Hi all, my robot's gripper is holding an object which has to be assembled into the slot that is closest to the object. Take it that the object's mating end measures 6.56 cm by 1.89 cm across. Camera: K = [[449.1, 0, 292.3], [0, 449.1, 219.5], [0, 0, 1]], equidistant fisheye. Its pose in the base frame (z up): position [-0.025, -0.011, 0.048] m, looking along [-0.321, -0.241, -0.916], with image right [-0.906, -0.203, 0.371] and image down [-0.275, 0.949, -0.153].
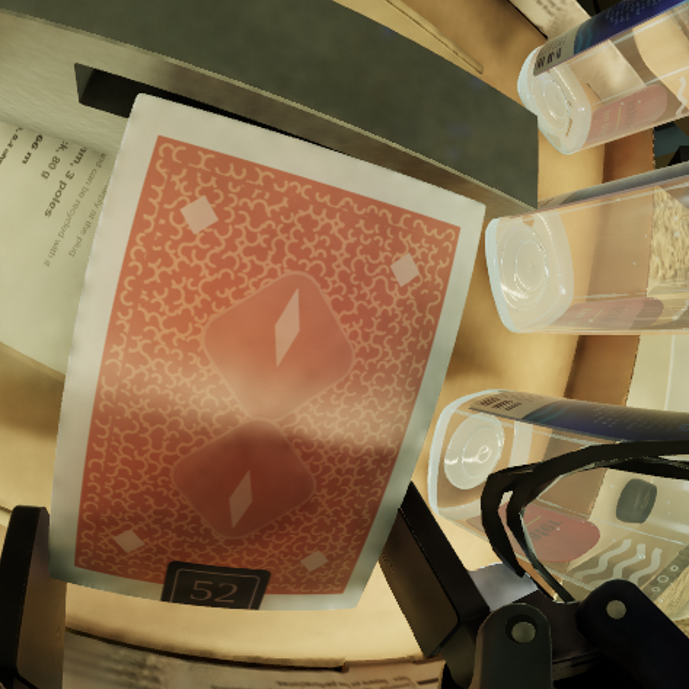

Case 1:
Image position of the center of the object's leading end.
[316, 157]

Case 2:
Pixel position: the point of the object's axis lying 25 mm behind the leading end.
[281, 291]

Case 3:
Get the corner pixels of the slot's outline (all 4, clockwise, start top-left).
[73, 61], [393, 172], [348, 191], [79, 103]

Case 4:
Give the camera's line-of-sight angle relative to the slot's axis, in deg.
67

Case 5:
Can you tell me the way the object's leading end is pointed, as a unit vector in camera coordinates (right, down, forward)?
[0.25, -0.96, 0.08]

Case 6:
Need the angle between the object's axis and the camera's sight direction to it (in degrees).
77

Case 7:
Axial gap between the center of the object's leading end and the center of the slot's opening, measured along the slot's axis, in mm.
4.4 mm

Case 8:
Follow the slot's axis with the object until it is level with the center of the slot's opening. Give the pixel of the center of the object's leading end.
[320, 136]

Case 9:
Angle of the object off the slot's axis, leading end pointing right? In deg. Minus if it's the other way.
2

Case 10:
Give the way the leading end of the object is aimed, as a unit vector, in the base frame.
[0.01, -0.99, 0.16]

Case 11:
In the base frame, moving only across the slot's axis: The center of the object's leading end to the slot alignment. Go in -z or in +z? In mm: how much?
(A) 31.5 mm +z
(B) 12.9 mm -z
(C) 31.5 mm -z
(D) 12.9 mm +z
B

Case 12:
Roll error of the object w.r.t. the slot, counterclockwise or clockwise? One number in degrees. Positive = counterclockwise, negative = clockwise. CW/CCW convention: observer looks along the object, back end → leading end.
6

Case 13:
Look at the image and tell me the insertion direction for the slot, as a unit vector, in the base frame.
[0.00, -1.00, 0.00]

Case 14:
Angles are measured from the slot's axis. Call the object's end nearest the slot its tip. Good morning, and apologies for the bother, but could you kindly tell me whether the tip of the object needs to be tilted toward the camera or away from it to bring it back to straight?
Away

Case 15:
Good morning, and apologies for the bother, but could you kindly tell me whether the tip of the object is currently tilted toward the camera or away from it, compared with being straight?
Toward

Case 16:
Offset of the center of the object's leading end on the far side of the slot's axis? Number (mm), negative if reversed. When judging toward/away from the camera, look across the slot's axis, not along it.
-8.9

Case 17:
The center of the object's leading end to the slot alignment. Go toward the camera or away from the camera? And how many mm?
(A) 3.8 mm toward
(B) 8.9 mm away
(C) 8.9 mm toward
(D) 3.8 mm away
B

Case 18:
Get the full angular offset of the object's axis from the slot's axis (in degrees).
9
